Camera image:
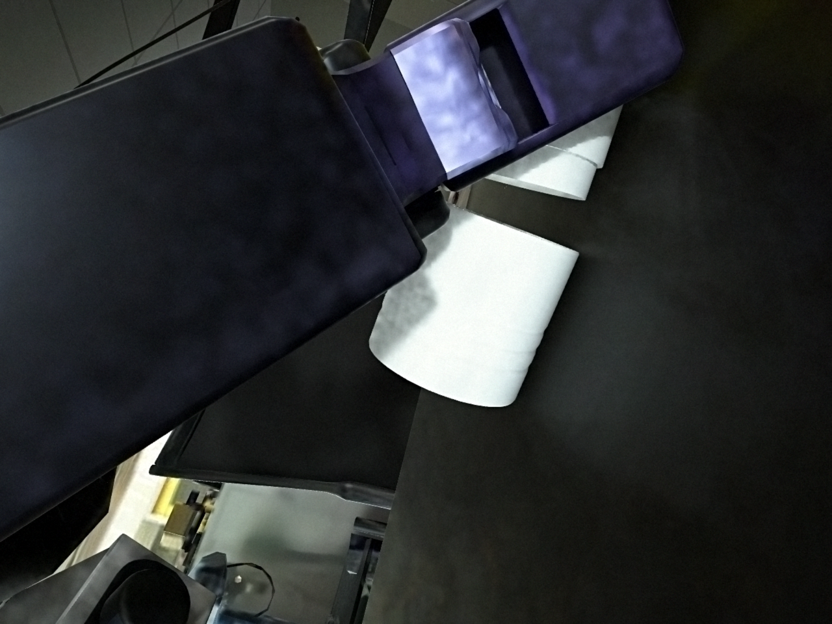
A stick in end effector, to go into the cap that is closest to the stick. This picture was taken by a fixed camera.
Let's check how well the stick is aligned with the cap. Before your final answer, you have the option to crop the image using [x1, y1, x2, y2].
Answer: [340, 50, 630, 340]
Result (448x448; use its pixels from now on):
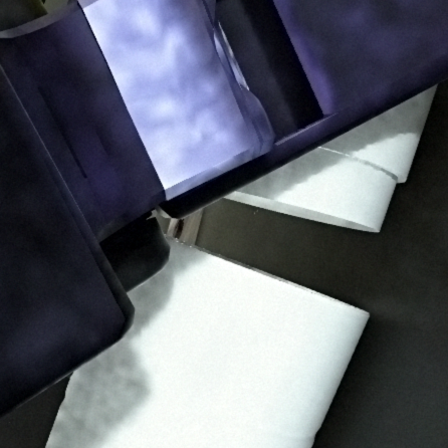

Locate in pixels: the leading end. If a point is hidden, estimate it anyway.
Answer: [272, 210]

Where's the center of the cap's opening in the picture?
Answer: [247, 266]

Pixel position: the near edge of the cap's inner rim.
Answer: [246, 268]

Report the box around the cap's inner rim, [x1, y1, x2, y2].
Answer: [136, 224, 360, 309]

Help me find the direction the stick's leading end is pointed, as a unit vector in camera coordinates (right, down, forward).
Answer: [-0.24, 0.95, 0.22]

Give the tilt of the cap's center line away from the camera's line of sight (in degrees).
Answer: 89°

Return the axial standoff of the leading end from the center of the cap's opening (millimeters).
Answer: 7 mm

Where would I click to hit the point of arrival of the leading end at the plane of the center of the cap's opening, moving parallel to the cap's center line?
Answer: [249, 267]

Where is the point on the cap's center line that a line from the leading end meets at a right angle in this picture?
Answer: [269, 209]

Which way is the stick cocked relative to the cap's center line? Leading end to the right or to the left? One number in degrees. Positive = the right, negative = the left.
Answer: 6

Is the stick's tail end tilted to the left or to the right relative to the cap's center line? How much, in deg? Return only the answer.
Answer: Left, 6°

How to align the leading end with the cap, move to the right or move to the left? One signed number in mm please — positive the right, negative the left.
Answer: 0
